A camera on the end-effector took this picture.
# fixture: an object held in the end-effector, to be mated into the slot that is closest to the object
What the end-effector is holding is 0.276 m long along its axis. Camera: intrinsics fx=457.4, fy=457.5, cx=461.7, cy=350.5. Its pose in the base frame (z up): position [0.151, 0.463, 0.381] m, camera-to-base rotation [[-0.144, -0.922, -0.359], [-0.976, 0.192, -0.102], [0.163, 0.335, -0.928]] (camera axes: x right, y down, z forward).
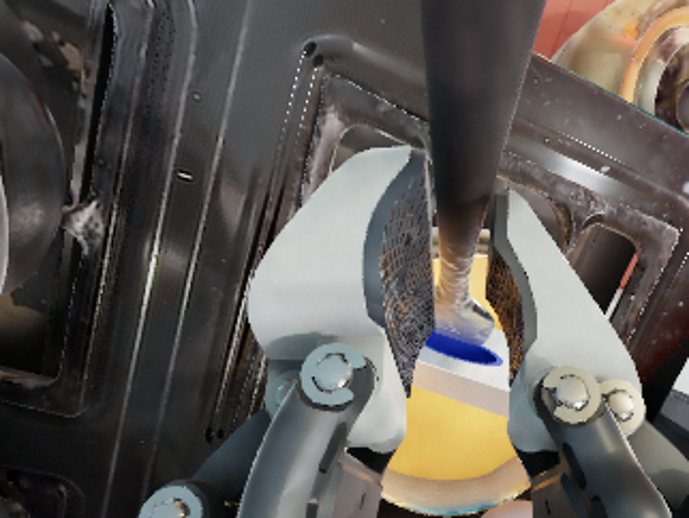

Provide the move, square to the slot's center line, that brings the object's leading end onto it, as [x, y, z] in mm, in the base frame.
[-4.7, -3.0, 3.7]
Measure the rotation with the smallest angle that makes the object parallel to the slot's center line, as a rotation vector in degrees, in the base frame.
[3, 8, -2]
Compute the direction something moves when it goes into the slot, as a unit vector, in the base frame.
[-0.63, 0.06, -0.77]
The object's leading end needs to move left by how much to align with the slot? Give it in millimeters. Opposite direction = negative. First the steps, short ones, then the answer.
Leading end at [448, 336], slot at [456, 347]
Gap along the axis ≈ 1.8 mm
Pushed straight in, it lands at [448, 337]
Its miss has a component of 9.5 px left
Scale that way ≈ 1.89 px/mm
Offset = 9.5 / 1.89 = 5.0 mm
Final answer: -5.0
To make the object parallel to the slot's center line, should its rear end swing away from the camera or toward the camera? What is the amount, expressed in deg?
away, 8°
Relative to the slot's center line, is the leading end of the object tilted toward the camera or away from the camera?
away
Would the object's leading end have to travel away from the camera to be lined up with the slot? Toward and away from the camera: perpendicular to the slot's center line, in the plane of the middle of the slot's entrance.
no
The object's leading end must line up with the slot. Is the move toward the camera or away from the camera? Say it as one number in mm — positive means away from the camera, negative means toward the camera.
-4.4
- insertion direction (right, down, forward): [-0.09, 0.34, 0.94]
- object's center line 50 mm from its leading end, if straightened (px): [456, 293]
